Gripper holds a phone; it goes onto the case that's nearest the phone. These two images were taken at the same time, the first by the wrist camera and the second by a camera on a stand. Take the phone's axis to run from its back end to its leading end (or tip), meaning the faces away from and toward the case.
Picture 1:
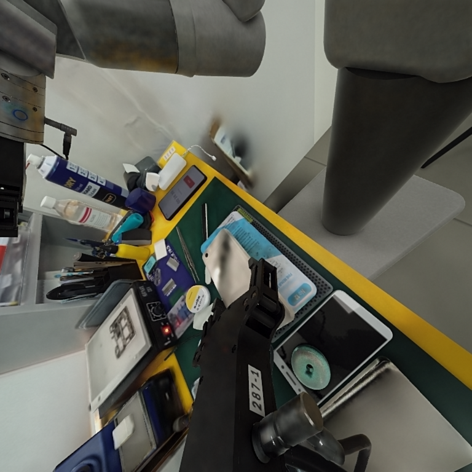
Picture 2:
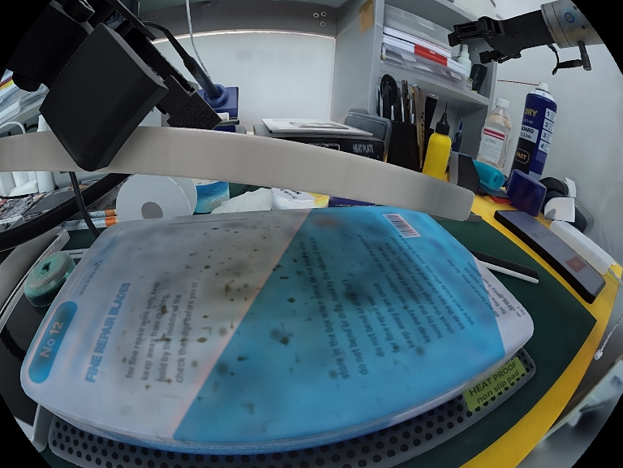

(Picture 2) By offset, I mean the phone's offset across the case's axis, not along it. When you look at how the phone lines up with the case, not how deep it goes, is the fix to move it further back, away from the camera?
No

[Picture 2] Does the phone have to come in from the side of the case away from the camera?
Yes

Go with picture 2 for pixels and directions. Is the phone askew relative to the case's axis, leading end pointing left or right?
Left

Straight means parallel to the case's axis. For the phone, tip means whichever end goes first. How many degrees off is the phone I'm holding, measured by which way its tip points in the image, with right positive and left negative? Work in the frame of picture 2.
-11°

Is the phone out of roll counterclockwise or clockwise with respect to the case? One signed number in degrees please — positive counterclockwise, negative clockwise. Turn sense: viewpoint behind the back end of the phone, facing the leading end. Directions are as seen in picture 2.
0

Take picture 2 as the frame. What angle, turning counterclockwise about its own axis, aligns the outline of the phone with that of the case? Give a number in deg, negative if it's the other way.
0

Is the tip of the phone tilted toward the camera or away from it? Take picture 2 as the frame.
toward

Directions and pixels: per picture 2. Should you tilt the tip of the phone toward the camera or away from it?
away
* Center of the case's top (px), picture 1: (246, 264)
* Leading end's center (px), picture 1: (238, 277)
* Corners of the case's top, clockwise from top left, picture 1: (234, 208), (321, 290), (262, 343), (198, 248)
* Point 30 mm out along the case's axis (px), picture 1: (238, 262)
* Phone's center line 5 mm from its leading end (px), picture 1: (235, 277)
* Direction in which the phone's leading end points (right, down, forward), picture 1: [0.64, 0.25, 0.72]
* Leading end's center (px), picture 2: (209, 160)
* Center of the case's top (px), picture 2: (273, 276)
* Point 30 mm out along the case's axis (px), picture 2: (270, 192)
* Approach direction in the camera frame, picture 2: [-0.06, 0.85, 0.52]
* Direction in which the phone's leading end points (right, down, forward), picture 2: [-0.20, 0.92, 0.34]
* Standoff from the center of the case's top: 37 mm
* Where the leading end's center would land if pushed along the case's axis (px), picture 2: (223, 259)
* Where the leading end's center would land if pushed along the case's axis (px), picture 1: (248, 278)

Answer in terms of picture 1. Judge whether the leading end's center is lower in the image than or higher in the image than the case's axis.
Lower

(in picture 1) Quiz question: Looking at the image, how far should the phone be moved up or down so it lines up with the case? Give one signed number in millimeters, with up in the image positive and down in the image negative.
+20 mm
